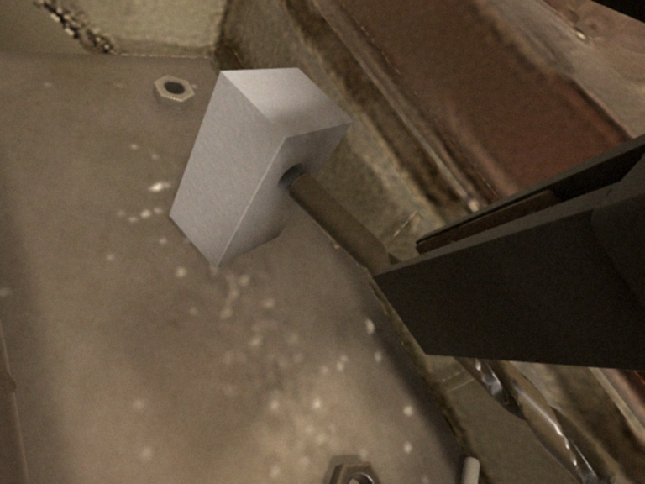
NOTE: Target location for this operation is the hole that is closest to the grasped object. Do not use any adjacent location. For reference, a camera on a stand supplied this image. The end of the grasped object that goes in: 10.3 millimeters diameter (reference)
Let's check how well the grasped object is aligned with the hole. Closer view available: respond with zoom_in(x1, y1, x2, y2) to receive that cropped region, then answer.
zoom_in(250, 140, 370, 260)
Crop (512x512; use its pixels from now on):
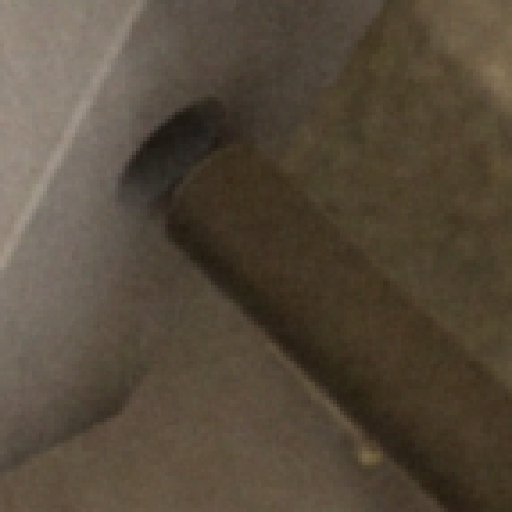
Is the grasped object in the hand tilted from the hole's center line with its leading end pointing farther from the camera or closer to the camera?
farther
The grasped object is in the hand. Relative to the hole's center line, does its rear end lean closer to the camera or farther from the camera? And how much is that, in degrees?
closer, 7°
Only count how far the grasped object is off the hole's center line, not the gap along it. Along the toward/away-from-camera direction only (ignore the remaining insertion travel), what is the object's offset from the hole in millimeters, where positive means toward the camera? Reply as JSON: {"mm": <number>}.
{"mm": -6.5}
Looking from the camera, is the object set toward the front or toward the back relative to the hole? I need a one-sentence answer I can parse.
It is set toward the back.
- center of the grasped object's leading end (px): (207, 189)
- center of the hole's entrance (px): (170, 153)
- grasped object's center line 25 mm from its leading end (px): (425, 401)
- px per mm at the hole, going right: 13.2
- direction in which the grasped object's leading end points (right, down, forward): [-0.67, -0.67, 0.32]
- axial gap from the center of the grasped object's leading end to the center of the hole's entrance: 1.9 mm
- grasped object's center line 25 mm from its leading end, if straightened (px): (424, 416)
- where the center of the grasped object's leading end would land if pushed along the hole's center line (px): (191, 173)
